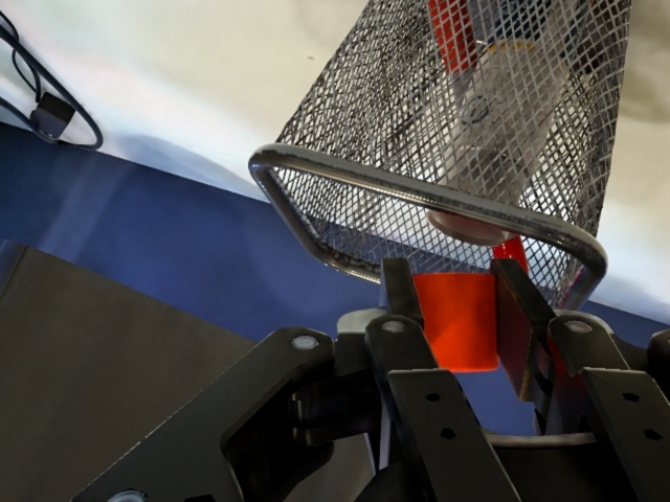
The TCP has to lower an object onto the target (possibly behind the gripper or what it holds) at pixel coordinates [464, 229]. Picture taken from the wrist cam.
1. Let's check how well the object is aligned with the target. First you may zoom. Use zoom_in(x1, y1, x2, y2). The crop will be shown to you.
zoom_in(320, 130, 600, 410)
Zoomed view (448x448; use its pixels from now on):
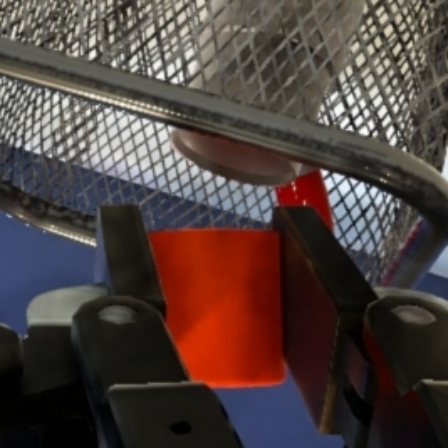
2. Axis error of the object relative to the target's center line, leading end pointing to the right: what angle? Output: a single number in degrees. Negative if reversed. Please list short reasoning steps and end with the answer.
Leading end at (202, 235)
20 mm back along its center line: (205, 351)
If it were straight, that would be at (163, 342)
The difference has a component of 42.6 px to the right
At about 5.99 px/mm, that's 42.6 / 5.99 = 7.1 mm
Its rear end leans asin(7.1 / 20) = 21° that way, so its leading end points to the left
Final answer: -21
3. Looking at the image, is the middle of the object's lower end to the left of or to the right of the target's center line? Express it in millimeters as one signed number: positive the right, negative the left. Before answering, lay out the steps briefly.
Leading end at (202, 235), target at (231, 159)
Gap along the axis ≈ 15.2 mm
Pushed straight on, it lands at (229, 158)
Its miss has a component of 1.5 px to the left
Scale that way ≈ 5.72 px/mm
Offset = 1.5 / 5.72 = 0.3 mm
Final answer: -0.3
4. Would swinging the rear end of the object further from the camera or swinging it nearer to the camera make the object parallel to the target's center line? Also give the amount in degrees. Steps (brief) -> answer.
If it were straight, the object would be seen about 75° from end-on
It's seen about 85° from end-on
Its rear end leans 85 - 75 = 10° further from the camera, so its leading end points nearer to the camera
Final answer: 10 degrees nearer
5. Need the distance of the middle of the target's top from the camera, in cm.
17.7 cm
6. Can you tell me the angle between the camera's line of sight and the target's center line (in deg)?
70
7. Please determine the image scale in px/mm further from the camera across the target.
1.9
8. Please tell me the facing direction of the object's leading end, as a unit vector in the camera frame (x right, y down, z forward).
[0.00, -0.99, 0.13]
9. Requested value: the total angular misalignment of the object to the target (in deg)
23
